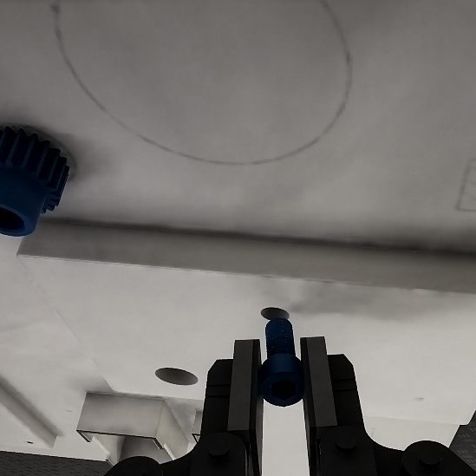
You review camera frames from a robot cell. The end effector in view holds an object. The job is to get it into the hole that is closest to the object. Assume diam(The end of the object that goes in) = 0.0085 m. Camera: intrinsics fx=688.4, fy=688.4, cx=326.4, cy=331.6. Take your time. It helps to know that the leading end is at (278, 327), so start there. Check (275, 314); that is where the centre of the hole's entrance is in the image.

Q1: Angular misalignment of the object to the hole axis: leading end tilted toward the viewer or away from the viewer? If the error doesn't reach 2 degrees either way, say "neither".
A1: Away
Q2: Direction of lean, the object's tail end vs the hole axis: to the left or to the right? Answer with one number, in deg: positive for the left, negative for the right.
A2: -8
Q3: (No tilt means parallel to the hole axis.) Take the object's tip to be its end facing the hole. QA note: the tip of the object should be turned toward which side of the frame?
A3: Right
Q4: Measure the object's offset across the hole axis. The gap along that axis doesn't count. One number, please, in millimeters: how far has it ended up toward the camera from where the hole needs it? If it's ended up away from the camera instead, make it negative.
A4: +4.7 mm
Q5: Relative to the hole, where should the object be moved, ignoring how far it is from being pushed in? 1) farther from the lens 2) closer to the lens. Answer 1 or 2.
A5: 1
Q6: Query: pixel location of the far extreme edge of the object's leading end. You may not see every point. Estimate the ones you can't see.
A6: (277, 338)
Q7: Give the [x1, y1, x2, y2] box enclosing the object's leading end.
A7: [265, 316, 292, 338]
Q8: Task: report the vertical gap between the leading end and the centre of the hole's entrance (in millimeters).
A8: 6.6 mm
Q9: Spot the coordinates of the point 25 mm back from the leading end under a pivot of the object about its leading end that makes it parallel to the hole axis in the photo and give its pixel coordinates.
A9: (267, 404)
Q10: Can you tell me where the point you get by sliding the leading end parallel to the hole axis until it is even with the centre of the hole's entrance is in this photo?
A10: (281, 308)
